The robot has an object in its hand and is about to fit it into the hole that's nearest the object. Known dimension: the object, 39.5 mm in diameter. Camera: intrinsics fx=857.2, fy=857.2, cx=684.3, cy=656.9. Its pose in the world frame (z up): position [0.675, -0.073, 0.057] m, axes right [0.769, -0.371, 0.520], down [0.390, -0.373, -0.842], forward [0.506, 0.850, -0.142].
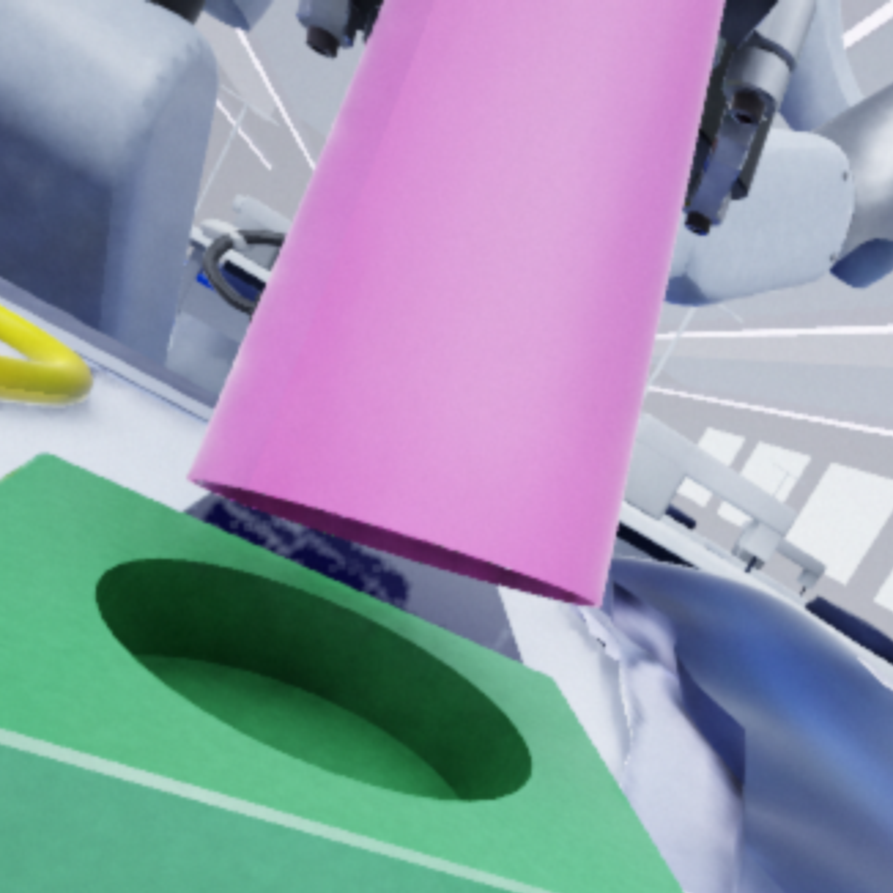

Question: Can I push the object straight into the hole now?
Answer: Not yet. Tilt the object's tail end 12° right and 15° to the near side, pivoting on its bottom. Then push it straight in.

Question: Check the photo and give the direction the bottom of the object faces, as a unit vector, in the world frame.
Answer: [0.15, -0.28, -0.95]

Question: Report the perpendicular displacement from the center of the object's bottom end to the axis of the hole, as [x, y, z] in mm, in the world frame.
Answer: [-0.1, -0.2, 0.0]

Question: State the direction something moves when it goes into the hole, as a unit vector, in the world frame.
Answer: [0.00, 0.00, -1.00]

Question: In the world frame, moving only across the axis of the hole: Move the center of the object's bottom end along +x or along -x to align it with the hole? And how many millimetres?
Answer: 0 mm

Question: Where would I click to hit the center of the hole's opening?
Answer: [340, 672]

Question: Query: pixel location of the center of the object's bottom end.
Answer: [408, 550]

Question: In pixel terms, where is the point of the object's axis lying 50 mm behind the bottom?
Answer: [548, 77]

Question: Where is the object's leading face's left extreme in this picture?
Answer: [190, 484]

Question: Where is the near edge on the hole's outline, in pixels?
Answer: [293, 757]

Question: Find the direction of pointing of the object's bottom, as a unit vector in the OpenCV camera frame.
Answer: [-0.27, 0.96, -0.03]

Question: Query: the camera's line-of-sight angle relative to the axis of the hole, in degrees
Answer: 70°

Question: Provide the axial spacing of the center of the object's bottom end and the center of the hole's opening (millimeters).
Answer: 14 mm

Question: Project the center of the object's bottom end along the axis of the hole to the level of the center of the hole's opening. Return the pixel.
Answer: [341, 671]

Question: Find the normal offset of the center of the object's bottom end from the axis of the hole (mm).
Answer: 0 mm

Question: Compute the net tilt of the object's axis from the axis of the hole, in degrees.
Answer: 19°
